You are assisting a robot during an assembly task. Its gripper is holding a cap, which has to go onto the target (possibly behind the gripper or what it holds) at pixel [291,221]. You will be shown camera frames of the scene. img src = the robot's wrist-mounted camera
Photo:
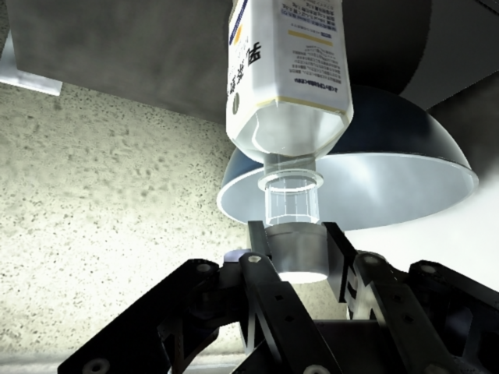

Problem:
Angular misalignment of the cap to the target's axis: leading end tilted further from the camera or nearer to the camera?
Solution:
Further
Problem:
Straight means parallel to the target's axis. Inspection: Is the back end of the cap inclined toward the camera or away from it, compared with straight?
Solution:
The back end is inclined 5° toward the camera.
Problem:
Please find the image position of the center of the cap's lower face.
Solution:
(293, 232)
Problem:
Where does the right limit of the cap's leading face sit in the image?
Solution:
(326, 231)
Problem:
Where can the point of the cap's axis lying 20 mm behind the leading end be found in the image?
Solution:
(295, 274)
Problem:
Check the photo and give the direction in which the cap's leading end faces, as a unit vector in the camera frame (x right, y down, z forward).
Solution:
[0.00, -0.90, 0.43]
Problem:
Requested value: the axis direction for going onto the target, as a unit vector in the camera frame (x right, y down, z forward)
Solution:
[0.00, -0.94, 0.35]
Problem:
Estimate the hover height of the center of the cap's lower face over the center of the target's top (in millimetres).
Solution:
5.7 mm
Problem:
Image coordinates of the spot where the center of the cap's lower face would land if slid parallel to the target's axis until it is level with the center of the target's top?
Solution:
(292, 220)
